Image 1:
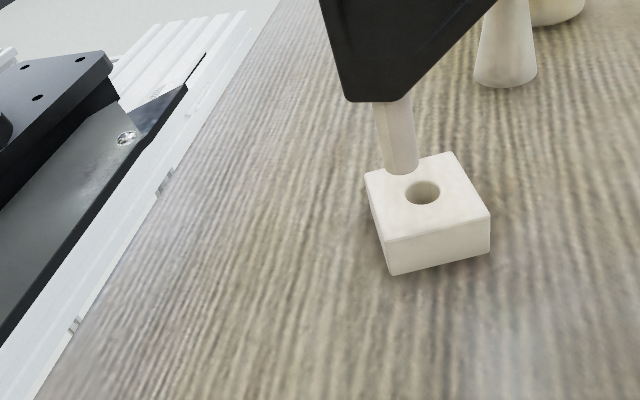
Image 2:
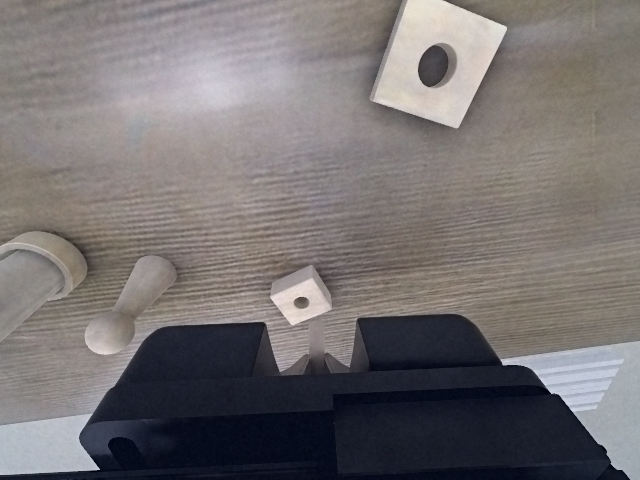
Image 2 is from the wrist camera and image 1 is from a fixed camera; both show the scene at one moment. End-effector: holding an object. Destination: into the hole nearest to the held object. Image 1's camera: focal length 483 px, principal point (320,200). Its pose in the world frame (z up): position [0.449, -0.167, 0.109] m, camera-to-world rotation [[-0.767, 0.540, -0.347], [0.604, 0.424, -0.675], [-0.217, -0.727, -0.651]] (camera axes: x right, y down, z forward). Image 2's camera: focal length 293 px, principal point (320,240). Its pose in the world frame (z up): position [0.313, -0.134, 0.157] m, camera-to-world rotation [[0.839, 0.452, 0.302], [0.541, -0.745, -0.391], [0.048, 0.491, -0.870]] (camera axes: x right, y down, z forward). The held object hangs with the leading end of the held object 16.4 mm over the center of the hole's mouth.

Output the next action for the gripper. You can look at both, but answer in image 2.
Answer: Shift the object 8 mm to the left and 2 mm toward the viewer. Then push it straight in.

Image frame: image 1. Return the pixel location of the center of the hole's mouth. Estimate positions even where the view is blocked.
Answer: (422,191)

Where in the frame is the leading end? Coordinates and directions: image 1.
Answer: (401,165)

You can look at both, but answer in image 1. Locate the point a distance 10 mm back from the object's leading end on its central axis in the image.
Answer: (396,132)

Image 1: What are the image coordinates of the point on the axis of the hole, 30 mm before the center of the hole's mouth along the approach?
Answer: (412,100)

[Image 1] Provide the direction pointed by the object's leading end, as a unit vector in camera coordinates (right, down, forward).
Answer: [0.23, 0.74, 0.63]

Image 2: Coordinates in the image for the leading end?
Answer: (316,324)

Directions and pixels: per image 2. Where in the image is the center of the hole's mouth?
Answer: (301,303)

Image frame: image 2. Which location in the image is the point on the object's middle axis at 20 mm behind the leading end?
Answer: (316,353)

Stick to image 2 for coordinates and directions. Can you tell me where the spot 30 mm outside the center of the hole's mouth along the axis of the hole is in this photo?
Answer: (301,340)

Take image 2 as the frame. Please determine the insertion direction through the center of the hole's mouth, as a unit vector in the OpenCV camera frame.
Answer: [-0.05, -0.49, 0.87]

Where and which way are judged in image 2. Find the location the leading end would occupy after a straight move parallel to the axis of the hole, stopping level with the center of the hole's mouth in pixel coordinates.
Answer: (315,305)

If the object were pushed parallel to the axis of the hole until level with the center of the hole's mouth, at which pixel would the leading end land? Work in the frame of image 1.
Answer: (408,211)
